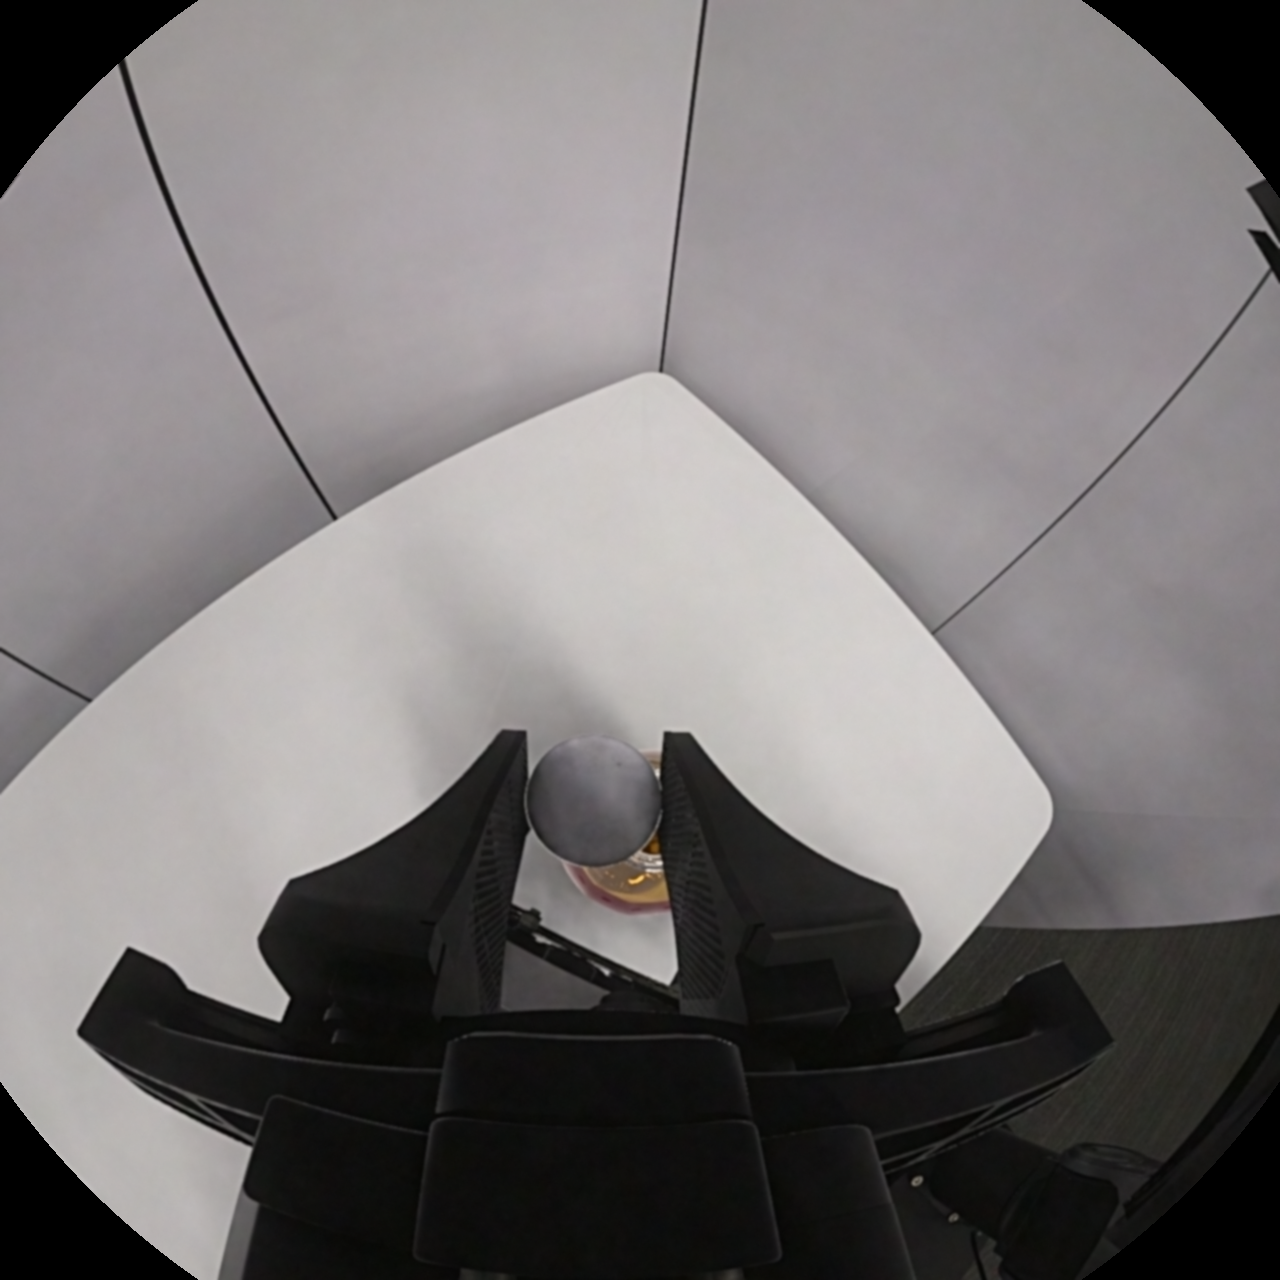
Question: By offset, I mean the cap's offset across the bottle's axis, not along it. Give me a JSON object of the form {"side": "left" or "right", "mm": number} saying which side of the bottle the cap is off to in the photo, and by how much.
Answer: {"side": "left", "mm": 16.7}
